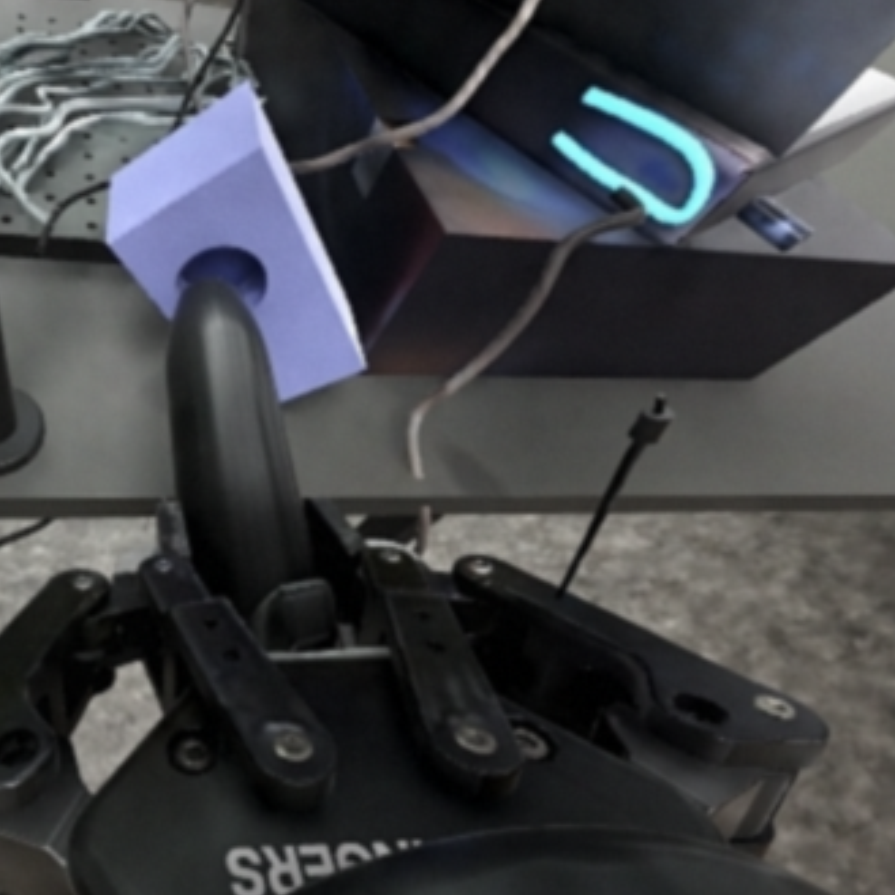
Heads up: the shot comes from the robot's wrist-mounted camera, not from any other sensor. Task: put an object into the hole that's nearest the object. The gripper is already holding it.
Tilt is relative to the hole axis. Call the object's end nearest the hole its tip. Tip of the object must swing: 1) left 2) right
2
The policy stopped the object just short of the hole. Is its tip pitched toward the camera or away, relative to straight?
Its tip is pitched toward the camera.
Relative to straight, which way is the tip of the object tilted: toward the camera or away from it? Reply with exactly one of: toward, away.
toward
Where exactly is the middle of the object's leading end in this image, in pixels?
[207, 301]
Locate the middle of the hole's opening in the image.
[220, 287]
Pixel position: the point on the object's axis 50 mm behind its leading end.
[221, 397]
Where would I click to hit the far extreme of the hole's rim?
[222, 323]
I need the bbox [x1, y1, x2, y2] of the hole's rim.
[174, 246, 267, 323]
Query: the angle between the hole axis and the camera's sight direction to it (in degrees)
39 deg
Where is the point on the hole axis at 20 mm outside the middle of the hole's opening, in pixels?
[223, 321]
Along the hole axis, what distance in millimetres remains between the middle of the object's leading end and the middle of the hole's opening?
7.7 mm
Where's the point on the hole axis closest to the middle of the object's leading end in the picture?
[221, 300]
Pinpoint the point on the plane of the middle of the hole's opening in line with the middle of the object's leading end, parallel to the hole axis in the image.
[206, 289]
